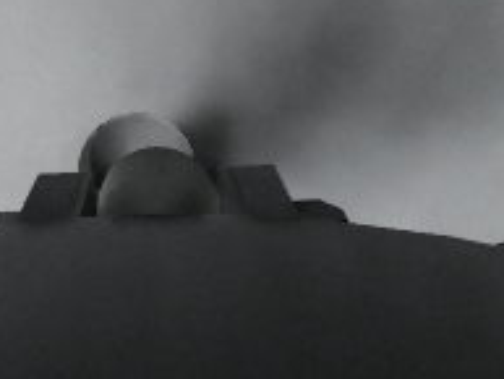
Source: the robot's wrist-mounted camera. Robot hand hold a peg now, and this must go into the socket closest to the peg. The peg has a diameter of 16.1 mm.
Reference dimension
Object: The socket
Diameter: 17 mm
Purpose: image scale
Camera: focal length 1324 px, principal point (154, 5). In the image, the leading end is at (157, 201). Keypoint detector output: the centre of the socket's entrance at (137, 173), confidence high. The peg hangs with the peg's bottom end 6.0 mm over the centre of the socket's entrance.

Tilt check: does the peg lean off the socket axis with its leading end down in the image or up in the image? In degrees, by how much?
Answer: Up, 4°
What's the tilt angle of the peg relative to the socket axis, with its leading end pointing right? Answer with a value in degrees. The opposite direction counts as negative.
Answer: -10
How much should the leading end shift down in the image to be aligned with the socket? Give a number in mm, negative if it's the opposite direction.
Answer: -2.6
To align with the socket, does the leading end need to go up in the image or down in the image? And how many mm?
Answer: Up, 2.6 mm
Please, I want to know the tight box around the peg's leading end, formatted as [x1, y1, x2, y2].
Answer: [99, 145, 215, 257]
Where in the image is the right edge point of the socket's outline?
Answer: (197, 175)
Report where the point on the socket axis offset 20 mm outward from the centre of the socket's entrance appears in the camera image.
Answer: (110, 206)
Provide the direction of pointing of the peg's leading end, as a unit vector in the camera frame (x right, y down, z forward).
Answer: [0.00, -0.16, 0.99]
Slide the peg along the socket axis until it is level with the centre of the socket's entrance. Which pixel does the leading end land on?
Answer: (164, 191)
